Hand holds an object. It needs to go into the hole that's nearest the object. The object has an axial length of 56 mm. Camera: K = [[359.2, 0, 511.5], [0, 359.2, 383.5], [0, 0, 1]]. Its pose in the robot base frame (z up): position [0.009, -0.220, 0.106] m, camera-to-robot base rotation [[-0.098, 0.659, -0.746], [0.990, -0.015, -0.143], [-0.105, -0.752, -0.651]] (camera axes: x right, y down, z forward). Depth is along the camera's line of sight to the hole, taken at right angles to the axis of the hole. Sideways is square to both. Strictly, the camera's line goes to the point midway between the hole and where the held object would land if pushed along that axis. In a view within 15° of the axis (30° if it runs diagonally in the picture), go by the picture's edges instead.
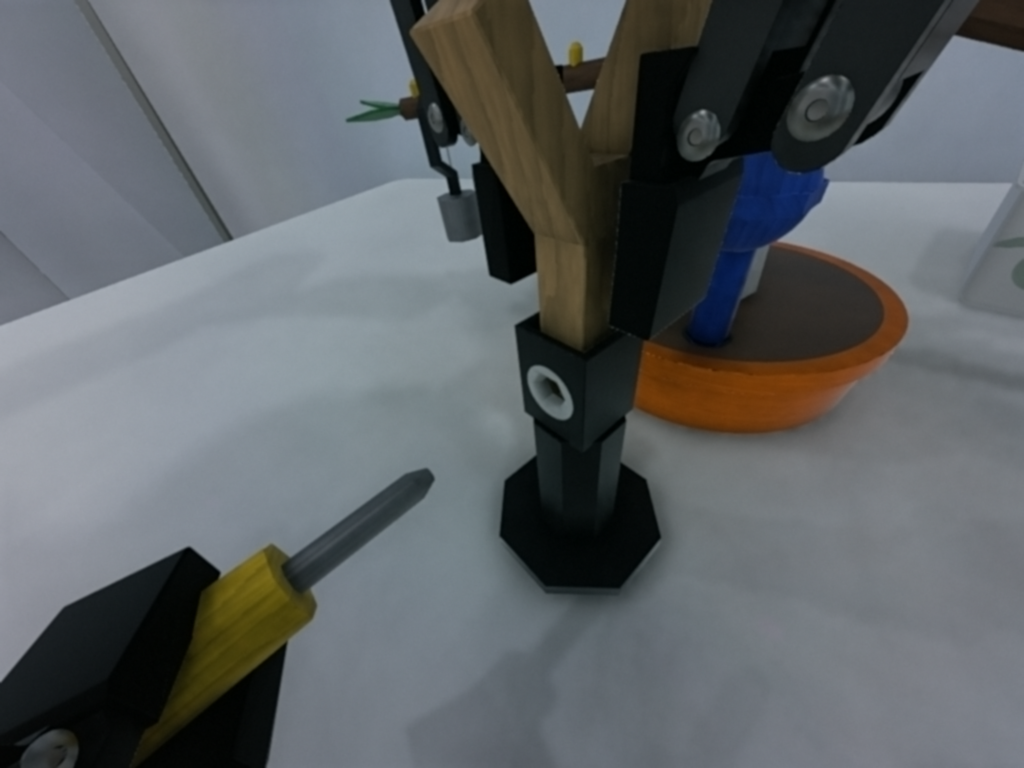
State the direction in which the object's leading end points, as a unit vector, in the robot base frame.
[-0.74, 0.67, 0.03]
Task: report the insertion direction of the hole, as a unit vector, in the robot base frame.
[-0.73, 0.68, 0.00]
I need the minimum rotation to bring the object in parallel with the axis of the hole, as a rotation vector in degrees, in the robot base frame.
[-1, -1, -1]
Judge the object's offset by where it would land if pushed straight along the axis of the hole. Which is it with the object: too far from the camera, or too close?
Too far from the camera, 6.2 mm.
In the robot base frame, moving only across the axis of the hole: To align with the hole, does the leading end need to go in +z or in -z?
+z
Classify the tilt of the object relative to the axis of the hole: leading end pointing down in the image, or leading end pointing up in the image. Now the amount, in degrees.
1.9° up
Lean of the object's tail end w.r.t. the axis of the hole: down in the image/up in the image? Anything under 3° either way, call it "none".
none
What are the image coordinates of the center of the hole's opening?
[549, 393]
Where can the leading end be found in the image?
[431, 473]
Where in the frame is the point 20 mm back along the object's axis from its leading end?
[338, 543]
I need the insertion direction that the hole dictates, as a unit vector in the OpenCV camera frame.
[0.75, -0.49, 0.45]
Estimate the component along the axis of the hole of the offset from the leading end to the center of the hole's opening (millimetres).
29.9
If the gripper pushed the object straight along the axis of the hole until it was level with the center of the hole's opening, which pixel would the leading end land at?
[536, 398]
